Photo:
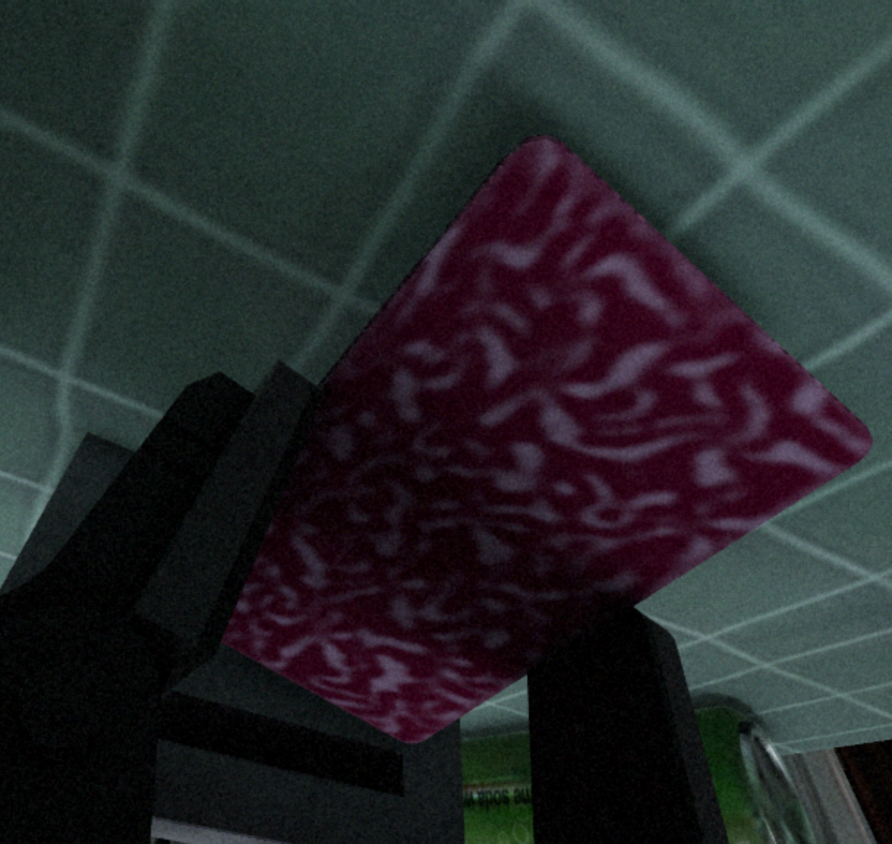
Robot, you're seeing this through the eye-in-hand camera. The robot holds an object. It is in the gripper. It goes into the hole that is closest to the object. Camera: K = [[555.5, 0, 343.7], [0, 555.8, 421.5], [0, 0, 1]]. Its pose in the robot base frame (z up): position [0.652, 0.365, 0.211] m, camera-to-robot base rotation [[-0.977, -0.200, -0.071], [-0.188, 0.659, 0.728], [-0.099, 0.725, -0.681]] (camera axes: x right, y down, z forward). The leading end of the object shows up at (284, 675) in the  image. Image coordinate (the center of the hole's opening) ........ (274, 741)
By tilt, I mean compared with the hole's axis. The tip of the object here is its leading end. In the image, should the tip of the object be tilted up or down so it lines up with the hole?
up
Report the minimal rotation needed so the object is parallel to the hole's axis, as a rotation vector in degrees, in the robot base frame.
[-13, 5, 4]
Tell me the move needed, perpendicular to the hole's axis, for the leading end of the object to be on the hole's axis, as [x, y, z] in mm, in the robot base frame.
[-7.6, 2.8, 6.3]
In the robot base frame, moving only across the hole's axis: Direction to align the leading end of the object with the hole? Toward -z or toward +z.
+z
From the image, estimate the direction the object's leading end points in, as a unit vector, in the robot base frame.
[0.41, 0.88, 0.24]
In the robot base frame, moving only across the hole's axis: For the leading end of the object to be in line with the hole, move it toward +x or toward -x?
-x
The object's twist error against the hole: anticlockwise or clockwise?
The twist error is clockwise.
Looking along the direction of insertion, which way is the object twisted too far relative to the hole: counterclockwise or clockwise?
clockwise
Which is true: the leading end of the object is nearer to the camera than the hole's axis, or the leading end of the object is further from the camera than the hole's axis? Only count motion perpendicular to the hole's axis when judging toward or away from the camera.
nearer
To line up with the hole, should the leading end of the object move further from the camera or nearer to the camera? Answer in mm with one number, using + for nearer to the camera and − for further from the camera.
-3
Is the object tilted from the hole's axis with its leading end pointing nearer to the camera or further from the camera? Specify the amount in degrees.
12° nearer
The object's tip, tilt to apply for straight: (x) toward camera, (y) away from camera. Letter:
y
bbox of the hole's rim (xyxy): [109, 678, 404, 797]
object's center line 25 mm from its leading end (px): (368, 602)
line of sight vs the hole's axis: 27°
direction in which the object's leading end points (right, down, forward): [-0.59, 0.67, 0.45]
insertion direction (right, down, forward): [-0.52, 0.55, 0.66]
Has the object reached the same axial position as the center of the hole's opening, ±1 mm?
no
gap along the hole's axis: 18 mm
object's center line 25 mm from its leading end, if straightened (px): (358, 634)
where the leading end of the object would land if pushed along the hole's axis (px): (244, 697)
